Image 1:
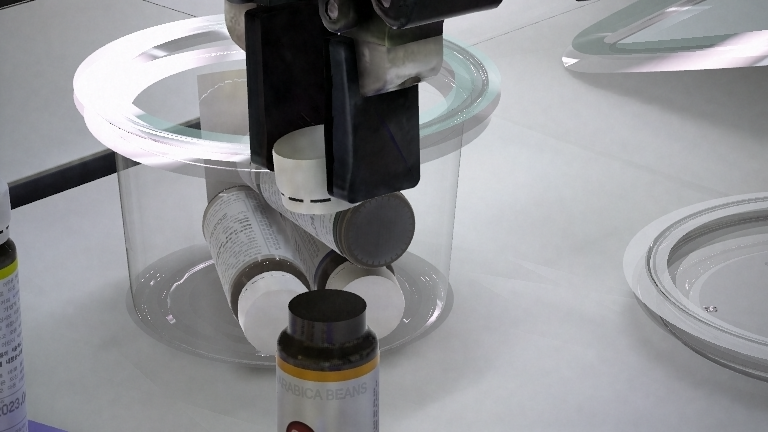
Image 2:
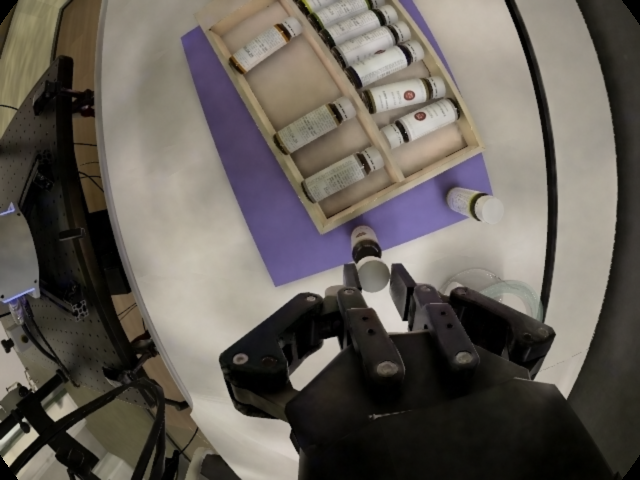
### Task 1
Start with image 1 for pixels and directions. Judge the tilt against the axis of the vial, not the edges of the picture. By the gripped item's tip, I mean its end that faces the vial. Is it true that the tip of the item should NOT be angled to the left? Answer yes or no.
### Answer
no
